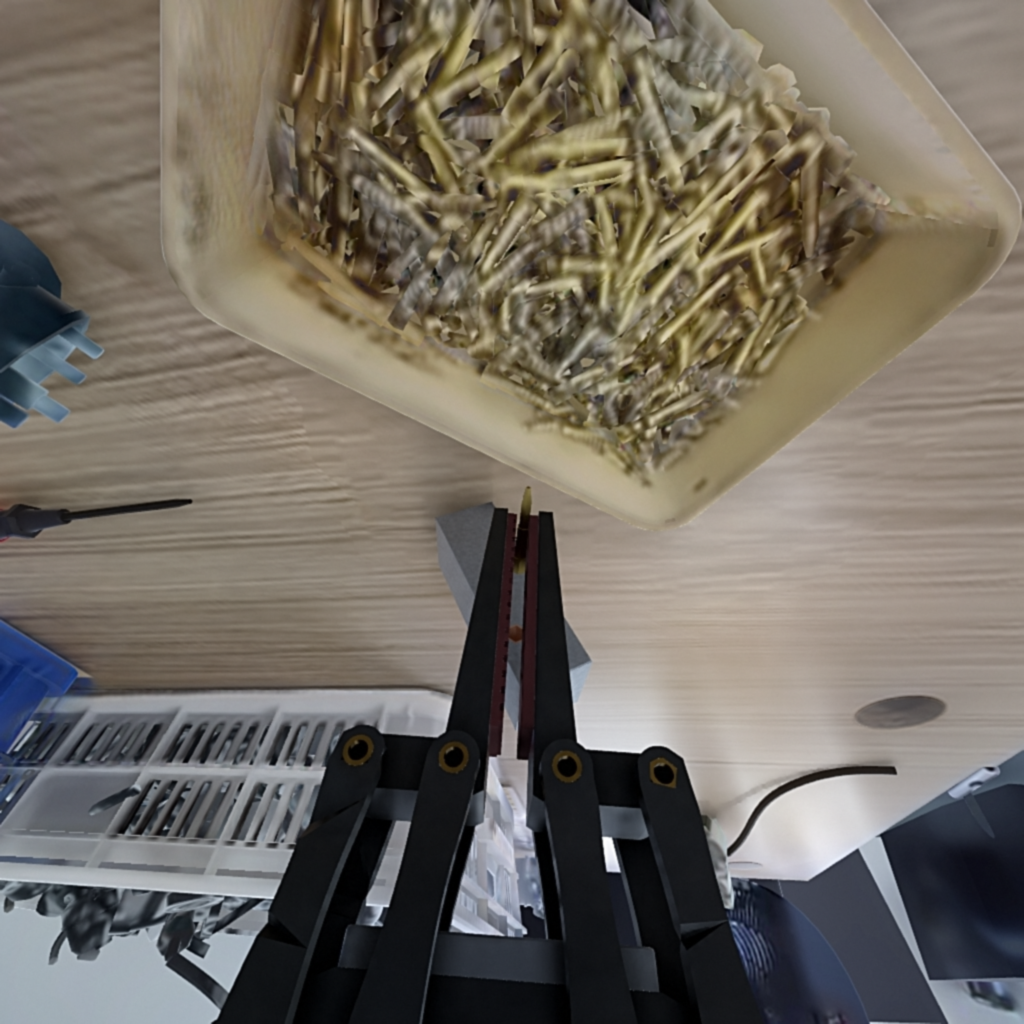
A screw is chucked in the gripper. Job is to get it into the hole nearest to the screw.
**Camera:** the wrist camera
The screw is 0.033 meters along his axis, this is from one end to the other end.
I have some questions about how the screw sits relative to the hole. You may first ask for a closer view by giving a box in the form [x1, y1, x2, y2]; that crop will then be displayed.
[430, 500, 610, 680]
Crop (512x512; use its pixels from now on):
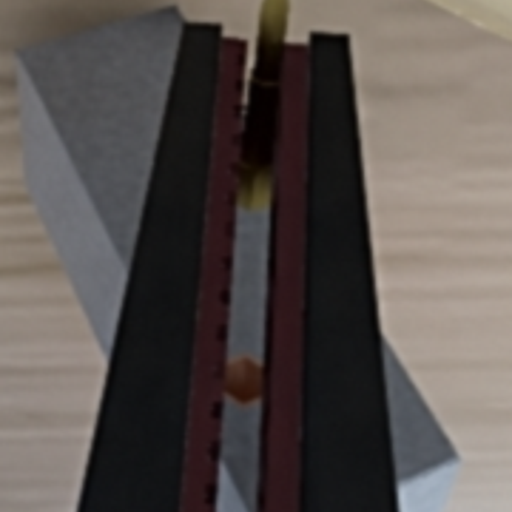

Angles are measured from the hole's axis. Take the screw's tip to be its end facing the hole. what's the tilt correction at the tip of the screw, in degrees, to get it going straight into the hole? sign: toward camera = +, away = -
-16°

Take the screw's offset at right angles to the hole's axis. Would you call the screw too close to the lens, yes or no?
No

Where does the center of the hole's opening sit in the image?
x=244, y=380

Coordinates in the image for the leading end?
x=251, y=196

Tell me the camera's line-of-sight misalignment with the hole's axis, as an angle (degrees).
31

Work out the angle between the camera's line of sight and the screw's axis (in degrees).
54

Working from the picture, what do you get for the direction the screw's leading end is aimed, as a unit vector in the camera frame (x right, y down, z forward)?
[-0.09, 0.87, 0.49]

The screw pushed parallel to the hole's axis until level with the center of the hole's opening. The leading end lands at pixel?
x=235, y=333

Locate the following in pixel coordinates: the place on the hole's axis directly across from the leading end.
x=262, y=245
